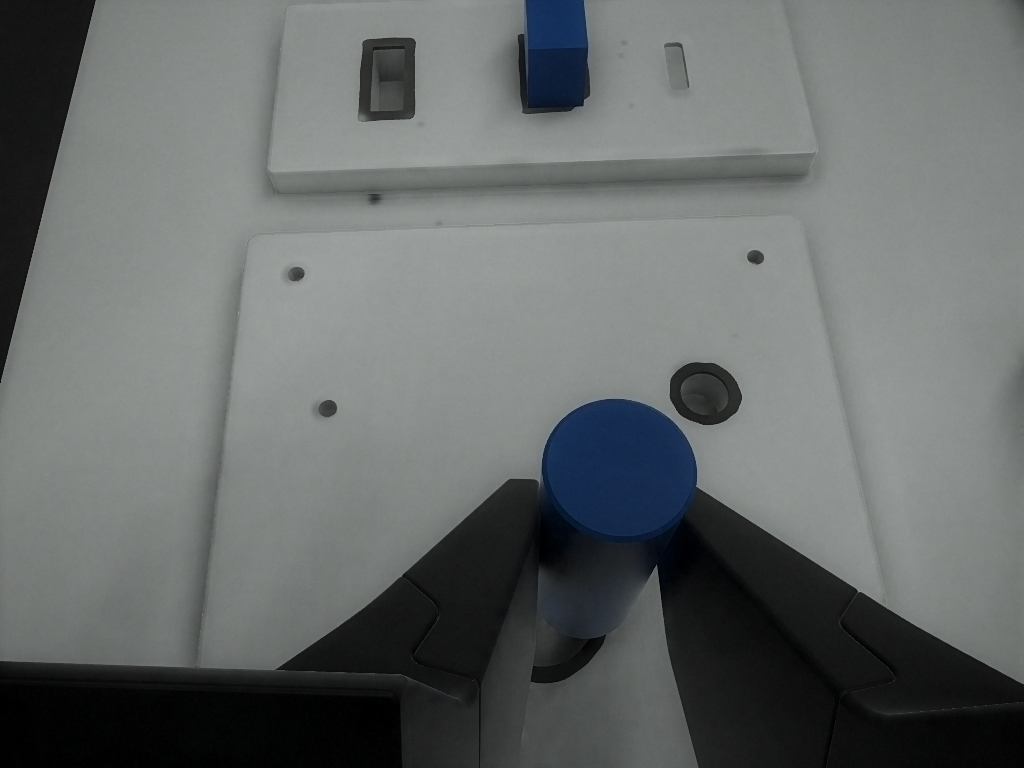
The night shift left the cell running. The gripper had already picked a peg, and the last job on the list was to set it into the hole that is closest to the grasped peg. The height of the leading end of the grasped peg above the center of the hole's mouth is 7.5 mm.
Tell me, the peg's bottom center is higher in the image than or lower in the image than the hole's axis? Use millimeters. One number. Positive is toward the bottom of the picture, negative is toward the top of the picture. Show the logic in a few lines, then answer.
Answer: Bottom at (583, 586), hole at (541, 611)
Gap along the axis ≈ 7.5 mm
Pushed straight in, it lands at (580, 596)
Its miss has a component of 15.3 px toward the top of the picture
Scale that way ≈ 6.22 px/mm
Offset = 15.3 / 6.22 = 2.5 mm
So: -2.5

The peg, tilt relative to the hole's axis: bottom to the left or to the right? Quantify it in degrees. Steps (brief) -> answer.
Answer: Bottom at (583, 586)
30 mm back along its center line: (601, 525)
If it were straight, that would be at (598, 533)
The difference has a component of 3.4 px to the right
At about 8.08 px/mm, that's 3.4 / 8.08 = 0.4 mm
Its upper end leans asin(0.4 / 30) = 1° that way, so its bottom points to the left
So: left, 1 deg

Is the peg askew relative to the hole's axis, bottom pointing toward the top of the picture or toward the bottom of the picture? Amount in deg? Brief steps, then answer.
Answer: Bottom at (583, 586)
30 mm back along its center line: (601, 525)
If it were straight, that would be at (598, 533)
The difference has a component of 7.9 px toward the top of the picture
At about 7.87 px/mm, that's 7.9 / 7.87 = 1.0 mm
Its upper end leans asin(1.0 / 30) = 2° that way, so its bottom points toward the bottom of the picture
So: down, 2 deg

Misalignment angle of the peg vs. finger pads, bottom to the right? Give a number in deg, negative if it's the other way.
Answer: 0
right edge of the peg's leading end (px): (635, 586)
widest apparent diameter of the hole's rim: 108 px
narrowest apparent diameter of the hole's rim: 104 px
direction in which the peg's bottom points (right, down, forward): [0.00, 0.46, 0.89]
